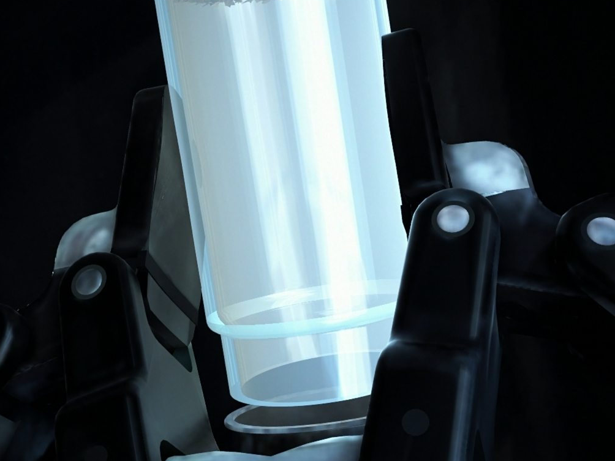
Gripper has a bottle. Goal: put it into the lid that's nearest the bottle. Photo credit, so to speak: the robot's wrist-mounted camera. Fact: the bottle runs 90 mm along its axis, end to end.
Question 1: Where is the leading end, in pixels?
(328, 375)

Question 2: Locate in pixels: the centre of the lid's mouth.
(332, 403)

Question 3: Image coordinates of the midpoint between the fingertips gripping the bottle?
(285, 89)

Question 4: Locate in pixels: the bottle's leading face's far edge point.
(325, 353)

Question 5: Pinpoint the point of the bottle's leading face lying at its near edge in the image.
(333, 403)

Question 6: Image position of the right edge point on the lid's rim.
(432, 388)

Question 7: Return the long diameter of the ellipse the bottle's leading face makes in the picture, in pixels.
200

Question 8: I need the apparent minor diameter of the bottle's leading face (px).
50

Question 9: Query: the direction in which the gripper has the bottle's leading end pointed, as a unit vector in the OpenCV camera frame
[0.16, 0.99, 0.04]

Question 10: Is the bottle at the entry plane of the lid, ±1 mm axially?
no

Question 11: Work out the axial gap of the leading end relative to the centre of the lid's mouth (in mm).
6.6

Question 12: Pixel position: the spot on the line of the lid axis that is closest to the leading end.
(327, 370)

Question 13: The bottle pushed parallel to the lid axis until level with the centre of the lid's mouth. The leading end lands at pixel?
(333, 409)

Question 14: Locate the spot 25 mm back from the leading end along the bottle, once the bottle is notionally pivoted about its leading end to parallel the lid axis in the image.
(310, 247)

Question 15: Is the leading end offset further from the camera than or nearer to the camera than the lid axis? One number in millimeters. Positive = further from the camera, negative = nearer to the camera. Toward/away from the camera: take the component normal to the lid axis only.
-7.2

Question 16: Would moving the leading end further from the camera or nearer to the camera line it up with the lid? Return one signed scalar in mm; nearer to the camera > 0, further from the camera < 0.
-7.2

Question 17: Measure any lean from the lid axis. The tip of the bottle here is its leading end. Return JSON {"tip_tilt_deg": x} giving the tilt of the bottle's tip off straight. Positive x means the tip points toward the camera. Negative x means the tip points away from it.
{"tip_tilt_deg": -6}

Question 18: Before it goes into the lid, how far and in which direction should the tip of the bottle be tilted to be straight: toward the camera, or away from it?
6° toward the camera

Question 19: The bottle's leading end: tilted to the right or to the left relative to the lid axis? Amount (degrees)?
1° right

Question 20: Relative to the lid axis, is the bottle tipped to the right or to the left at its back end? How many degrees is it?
1° left
